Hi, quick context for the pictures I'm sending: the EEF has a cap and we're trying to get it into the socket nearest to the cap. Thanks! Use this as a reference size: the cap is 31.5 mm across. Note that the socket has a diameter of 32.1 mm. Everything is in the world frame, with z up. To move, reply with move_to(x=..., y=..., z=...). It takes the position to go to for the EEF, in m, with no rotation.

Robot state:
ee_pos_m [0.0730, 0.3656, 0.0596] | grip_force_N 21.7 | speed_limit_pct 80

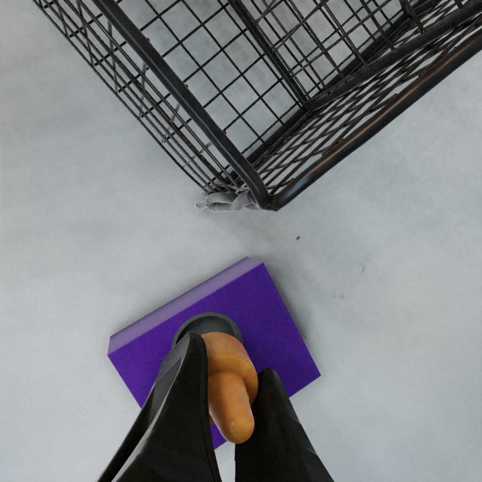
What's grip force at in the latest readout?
21.7 N
